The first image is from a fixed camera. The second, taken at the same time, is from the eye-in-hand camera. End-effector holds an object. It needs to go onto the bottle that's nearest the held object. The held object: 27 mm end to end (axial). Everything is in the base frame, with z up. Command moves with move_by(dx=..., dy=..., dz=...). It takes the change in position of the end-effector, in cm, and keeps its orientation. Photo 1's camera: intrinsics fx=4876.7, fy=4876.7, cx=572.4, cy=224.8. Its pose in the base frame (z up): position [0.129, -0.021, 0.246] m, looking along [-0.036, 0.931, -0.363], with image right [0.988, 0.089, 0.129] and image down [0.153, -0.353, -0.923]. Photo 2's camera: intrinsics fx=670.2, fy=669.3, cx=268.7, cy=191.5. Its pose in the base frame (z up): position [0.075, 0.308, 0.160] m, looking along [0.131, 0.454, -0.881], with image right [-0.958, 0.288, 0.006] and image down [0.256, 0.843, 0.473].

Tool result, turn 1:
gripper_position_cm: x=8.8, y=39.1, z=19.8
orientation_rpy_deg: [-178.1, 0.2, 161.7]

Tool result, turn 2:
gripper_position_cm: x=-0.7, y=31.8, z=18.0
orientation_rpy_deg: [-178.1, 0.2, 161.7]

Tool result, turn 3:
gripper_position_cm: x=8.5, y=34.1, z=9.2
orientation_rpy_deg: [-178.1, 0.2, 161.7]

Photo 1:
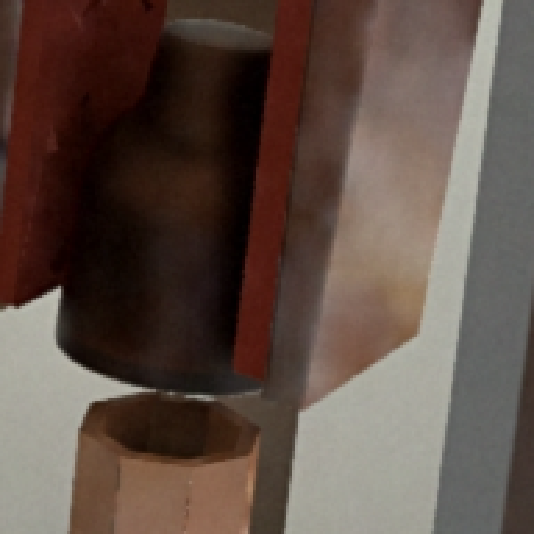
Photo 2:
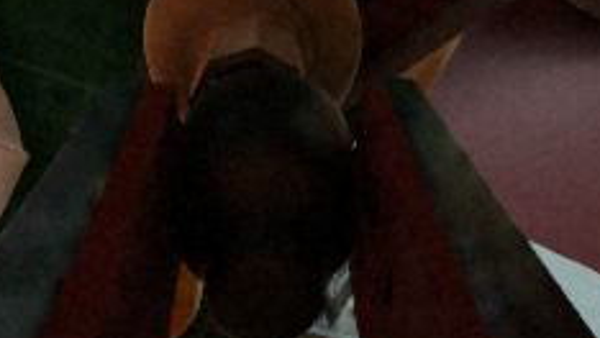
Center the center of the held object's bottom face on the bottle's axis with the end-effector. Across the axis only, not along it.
move_by(dx=0.1, dy=-0.3, dz=0.0)
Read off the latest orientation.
[-178.1, 0.2, 161.7]
